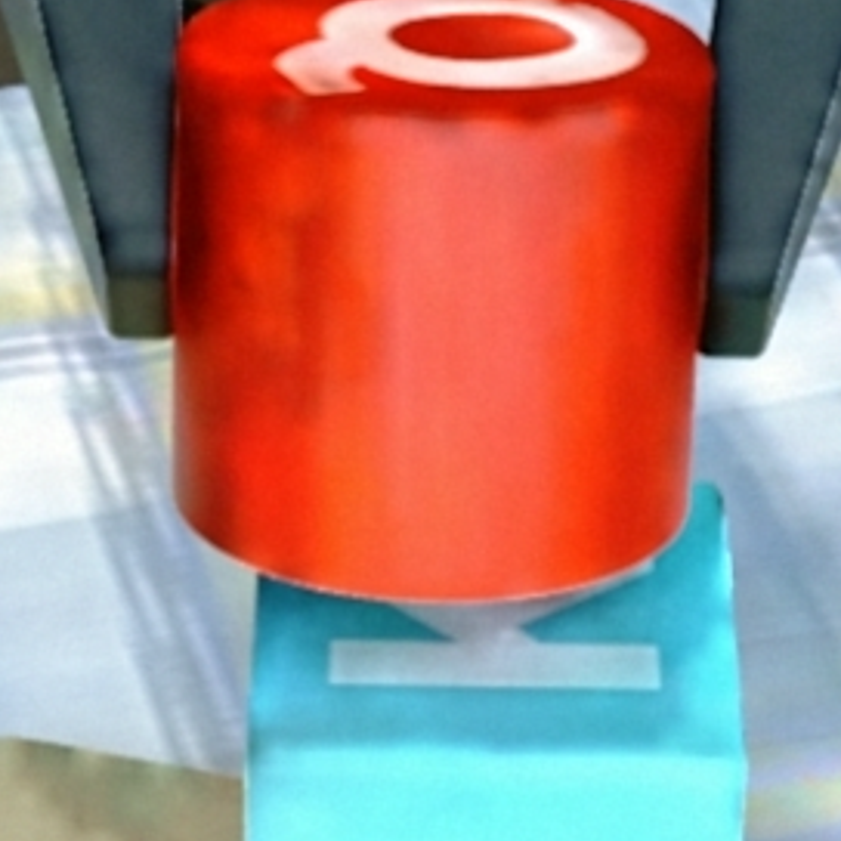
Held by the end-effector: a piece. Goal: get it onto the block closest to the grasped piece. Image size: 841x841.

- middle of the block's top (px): (493, 611)
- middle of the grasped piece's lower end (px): (428, 503)
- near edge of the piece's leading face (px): (425, 607)
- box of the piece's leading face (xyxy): [171, 409, 687, 607]
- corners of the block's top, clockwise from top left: (259, 467), (724, 473), (751, 769), (241, 760)
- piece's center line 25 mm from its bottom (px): (442, 97)
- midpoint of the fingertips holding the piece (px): (468, 326)
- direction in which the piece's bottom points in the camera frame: [-0.02, 0.93, 0.38]
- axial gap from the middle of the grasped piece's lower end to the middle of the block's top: 8.0 mm
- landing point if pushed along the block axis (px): (426, 612)
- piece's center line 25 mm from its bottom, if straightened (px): (435, 137)
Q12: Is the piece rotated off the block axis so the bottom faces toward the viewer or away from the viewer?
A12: toward
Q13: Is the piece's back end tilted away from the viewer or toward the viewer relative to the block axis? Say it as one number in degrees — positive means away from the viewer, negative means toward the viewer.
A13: +12.9
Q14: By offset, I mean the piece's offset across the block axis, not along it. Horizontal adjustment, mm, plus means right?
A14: 4.0 mm
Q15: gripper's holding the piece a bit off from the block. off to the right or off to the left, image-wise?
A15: to the left
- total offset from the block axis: 4.0 mm
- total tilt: 12.9°
